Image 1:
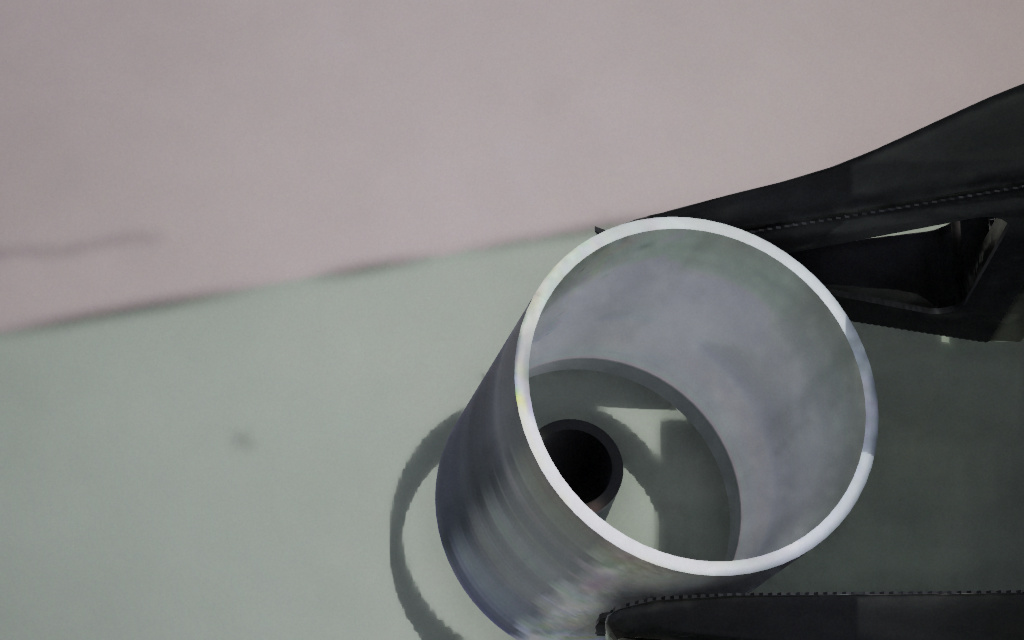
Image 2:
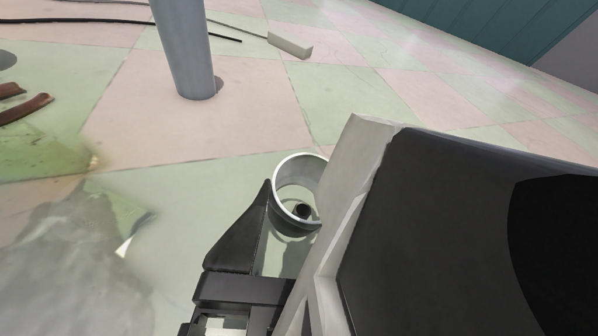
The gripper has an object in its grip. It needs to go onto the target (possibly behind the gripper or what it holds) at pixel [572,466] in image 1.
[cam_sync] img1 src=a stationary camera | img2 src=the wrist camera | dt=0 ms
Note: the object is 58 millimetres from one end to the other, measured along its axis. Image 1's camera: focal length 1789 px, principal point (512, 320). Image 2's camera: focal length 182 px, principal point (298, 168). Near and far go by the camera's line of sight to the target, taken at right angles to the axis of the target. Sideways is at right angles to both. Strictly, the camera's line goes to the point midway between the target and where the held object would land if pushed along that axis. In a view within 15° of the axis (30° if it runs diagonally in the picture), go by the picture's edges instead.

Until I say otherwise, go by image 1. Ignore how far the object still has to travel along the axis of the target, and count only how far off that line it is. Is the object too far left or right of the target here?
right

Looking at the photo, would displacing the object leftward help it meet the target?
Yes

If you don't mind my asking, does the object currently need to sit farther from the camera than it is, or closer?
farther

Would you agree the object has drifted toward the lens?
Yes

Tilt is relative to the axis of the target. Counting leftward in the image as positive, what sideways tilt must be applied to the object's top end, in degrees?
8°
